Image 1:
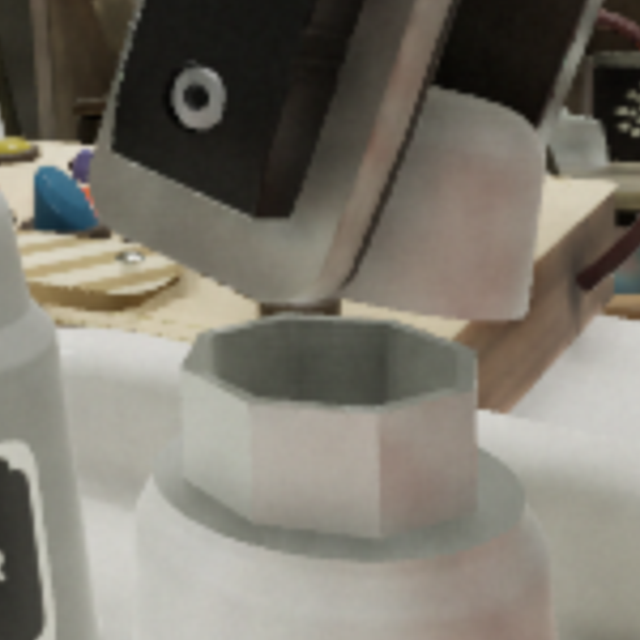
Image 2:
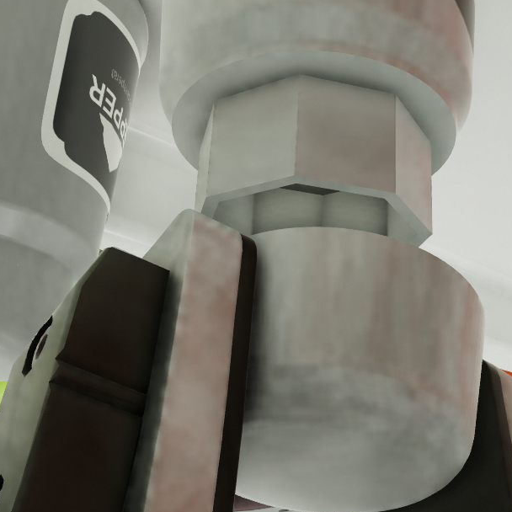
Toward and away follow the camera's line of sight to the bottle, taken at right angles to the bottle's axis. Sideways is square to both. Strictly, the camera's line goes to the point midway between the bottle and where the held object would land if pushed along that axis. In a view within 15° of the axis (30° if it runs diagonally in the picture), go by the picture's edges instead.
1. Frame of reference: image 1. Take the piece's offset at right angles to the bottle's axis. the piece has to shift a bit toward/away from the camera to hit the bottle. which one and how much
away, 2.4 mm

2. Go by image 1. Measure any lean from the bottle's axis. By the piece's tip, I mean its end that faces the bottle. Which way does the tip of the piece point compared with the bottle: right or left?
Left

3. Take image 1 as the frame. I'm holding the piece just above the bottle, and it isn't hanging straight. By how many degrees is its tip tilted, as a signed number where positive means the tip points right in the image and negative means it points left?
-14°

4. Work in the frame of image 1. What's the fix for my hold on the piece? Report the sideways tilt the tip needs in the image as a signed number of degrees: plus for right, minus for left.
14°
